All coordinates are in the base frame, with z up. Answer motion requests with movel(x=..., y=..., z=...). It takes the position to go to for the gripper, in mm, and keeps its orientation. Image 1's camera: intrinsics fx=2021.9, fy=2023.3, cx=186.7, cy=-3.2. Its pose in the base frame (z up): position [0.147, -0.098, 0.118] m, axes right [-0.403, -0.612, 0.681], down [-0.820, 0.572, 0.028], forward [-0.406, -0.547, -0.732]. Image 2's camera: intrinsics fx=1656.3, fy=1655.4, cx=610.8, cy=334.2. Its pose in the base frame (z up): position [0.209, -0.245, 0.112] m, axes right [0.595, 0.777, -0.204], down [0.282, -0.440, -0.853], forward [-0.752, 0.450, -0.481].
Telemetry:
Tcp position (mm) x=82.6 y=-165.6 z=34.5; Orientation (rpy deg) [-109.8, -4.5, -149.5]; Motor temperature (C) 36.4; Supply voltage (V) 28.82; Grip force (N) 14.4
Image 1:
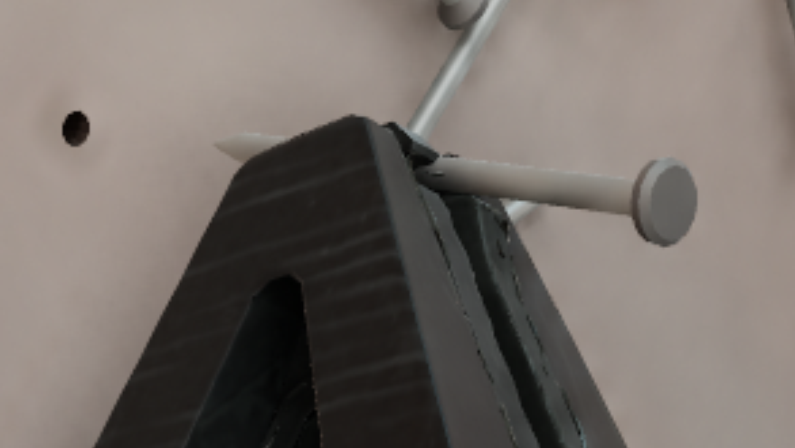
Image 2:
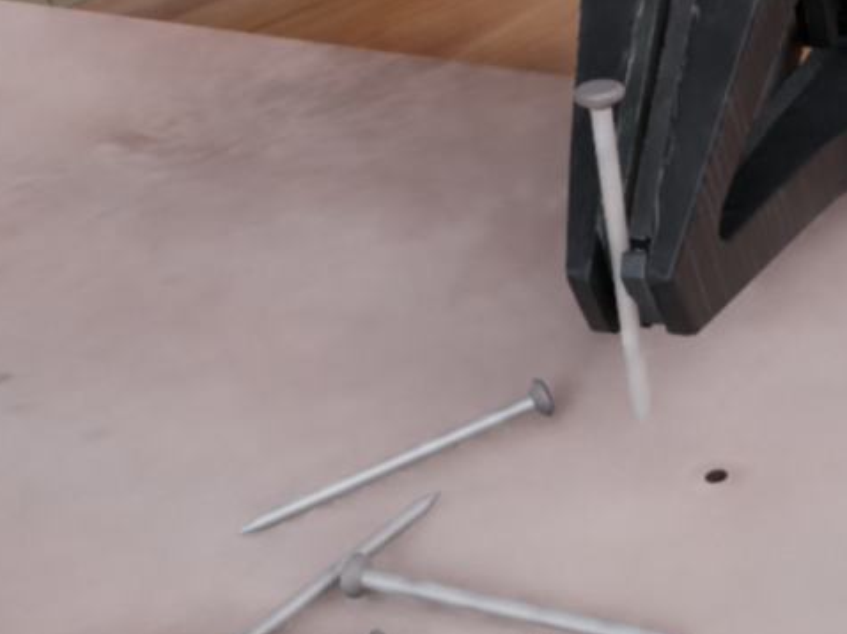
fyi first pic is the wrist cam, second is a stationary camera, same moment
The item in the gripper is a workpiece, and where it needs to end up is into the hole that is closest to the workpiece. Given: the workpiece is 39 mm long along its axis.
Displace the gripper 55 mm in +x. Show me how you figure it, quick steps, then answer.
Now at x=82.6 y=-165.6 z=34.5
Move by x=55.0 y=0.0 z=0.0
x: 82.6 + 55.0 = 137.6
y: -165.6 + 0.0 = -165.6
z: 34.5 + 0.0 = 34.5
=> movel(x=137.6, y=-165.6, z=34.5)
